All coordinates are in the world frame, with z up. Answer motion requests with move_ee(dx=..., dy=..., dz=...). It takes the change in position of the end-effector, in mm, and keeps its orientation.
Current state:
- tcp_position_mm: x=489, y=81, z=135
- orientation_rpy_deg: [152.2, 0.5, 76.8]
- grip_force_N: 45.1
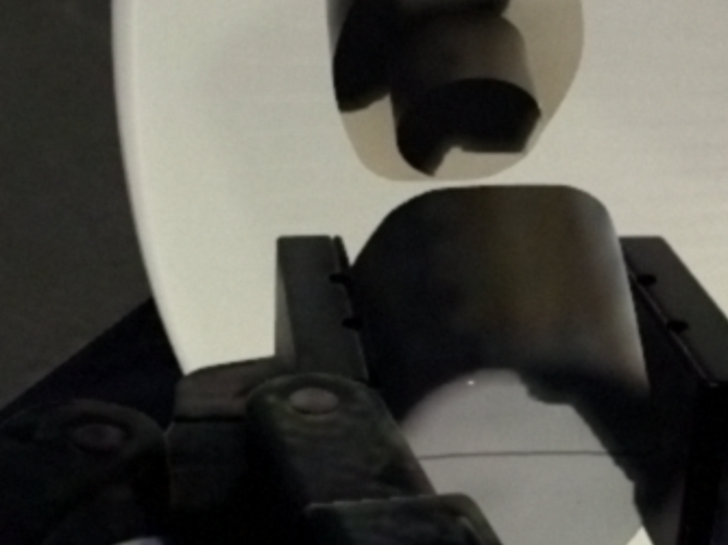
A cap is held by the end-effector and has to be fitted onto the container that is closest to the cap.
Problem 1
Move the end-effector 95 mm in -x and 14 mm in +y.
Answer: move_ee(dx=-95, dy=14, dz=0)
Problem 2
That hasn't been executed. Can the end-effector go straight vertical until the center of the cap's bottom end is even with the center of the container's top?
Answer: move_ee(dx=0, dy=0, dz=-33)
